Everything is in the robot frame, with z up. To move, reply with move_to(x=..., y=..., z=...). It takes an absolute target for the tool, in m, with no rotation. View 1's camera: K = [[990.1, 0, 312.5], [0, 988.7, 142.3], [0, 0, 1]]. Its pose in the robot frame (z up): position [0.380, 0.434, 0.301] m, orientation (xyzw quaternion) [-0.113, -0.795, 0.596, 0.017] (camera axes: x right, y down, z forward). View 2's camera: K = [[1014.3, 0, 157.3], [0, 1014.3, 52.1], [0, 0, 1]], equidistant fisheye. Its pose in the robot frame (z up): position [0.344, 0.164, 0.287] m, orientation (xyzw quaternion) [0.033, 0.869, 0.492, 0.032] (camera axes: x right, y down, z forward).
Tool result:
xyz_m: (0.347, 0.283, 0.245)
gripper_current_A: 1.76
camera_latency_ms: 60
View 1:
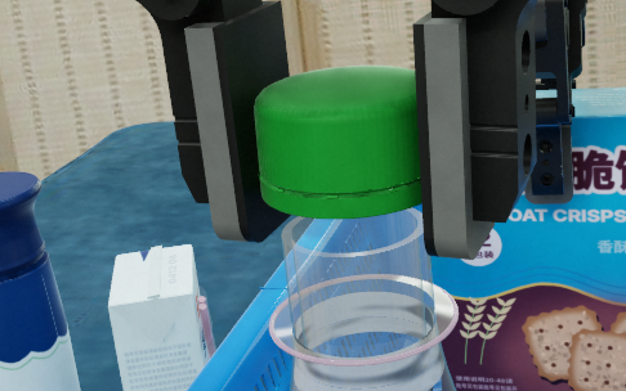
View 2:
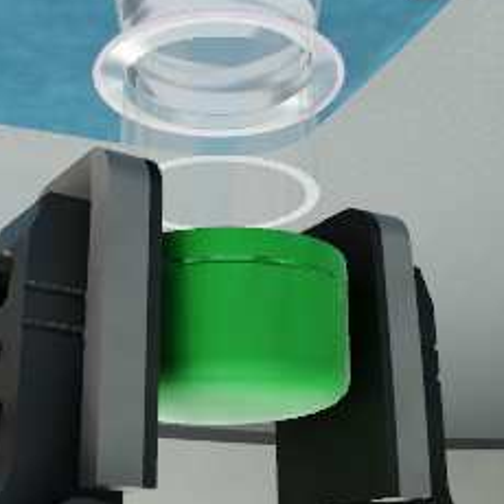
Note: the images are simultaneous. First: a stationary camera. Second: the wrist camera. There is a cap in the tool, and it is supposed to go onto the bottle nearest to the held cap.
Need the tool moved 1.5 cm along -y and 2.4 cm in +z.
move_to(x=0.347, y=0.268, z=0.269)
